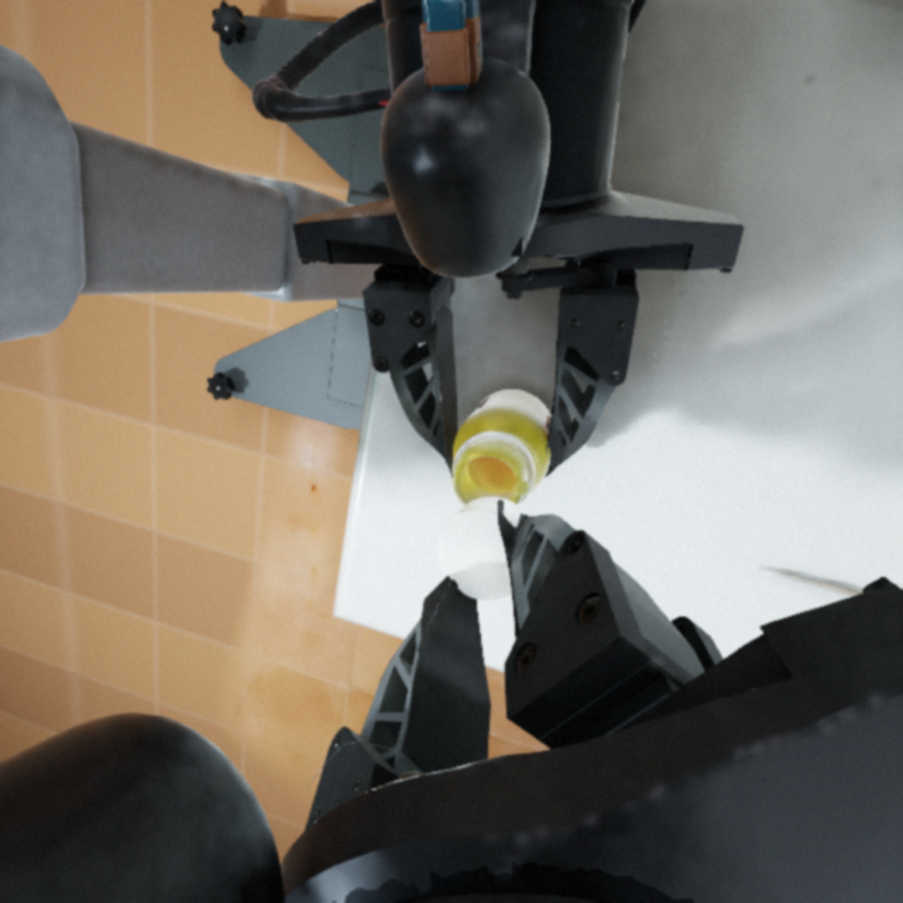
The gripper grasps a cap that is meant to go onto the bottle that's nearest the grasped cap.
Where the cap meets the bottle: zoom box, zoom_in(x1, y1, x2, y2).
zoom_in(370, 390, 650, 670)
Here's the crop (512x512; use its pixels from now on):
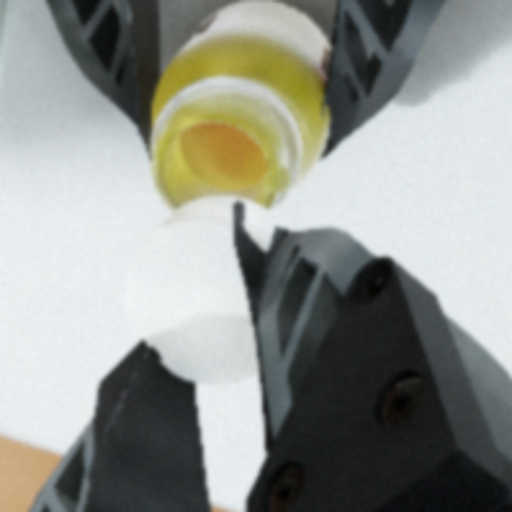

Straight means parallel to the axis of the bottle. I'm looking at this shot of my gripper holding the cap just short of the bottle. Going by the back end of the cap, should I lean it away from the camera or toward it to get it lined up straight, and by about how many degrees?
Away from the camera, 6°

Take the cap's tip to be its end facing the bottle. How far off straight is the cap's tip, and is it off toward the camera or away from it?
6°, away from the camera

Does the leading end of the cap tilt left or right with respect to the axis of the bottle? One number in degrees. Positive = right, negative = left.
7

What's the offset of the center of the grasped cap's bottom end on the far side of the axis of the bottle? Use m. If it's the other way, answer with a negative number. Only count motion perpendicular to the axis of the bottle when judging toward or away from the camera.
0.014

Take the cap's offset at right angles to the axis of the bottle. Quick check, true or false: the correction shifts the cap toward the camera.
True

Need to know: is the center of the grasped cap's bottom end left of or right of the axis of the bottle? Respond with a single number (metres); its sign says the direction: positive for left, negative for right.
-0.008

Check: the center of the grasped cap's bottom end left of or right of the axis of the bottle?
Right
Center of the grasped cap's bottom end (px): (226, 274)
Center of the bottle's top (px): (218, 175)
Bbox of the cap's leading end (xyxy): [149, 195, 308, 351]
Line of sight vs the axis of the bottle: 23°
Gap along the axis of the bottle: 0.011 m
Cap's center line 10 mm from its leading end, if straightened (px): (218, 299)
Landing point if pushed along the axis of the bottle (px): (234, 250)
